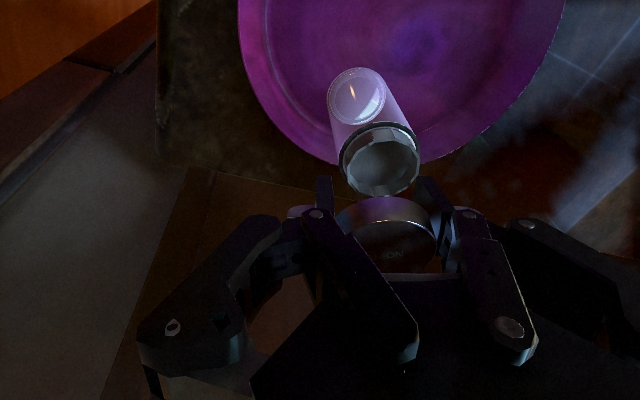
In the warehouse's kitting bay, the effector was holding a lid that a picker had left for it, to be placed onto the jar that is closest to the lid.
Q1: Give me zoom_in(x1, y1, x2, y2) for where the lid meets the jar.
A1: zoom_in(270, 70, 500, 300)
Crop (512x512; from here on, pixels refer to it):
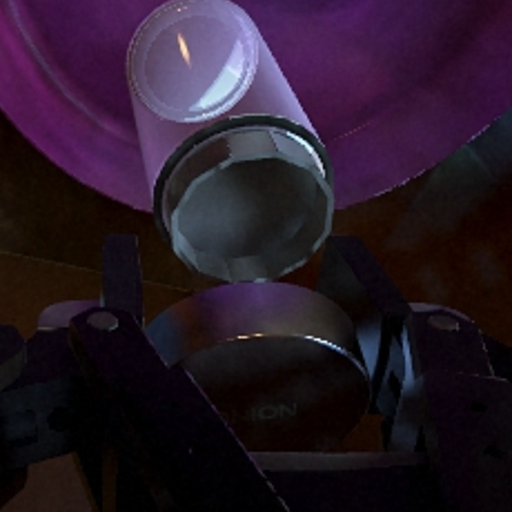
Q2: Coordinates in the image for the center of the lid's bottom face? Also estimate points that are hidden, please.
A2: [242, 359]
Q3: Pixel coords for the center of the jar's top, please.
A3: [253, 223]
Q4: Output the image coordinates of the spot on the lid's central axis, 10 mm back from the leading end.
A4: [250, 401]
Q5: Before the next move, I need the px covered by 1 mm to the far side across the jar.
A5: 3.5
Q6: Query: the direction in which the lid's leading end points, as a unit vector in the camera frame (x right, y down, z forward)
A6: [-0.02, -0.71, 0.70]
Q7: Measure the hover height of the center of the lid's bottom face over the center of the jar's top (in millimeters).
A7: 36 mm
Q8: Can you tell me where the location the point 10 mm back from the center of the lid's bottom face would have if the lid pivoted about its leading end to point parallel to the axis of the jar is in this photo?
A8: [253, 398]
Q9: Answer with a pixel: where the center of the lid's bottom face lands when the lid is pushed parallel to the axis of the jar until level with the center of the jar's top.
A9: [211, 247]
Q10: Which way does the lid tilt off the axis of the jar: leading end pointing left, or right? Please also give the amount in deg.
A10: right, 4°
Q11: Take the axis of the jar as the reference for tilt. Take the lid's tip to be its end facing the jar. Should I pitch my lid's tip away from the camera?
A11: Yes.
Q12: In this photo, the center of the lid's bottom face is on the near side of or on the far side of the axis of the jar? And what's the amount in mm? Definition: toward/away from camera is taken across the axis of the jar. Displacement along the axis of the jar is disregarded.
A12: far side, 3 mm
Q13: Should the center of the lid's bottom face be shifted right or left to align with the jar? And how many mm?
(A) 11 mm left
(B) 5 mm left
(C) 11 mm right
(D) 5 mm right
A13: C
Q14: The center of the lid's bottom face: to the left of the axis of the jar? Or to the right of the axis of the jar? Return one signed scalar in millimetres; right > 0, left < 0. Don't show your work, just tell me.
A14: -11
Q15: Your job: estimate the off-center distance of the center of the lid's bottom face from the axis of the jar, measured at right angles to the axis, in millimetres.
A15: 11 mm
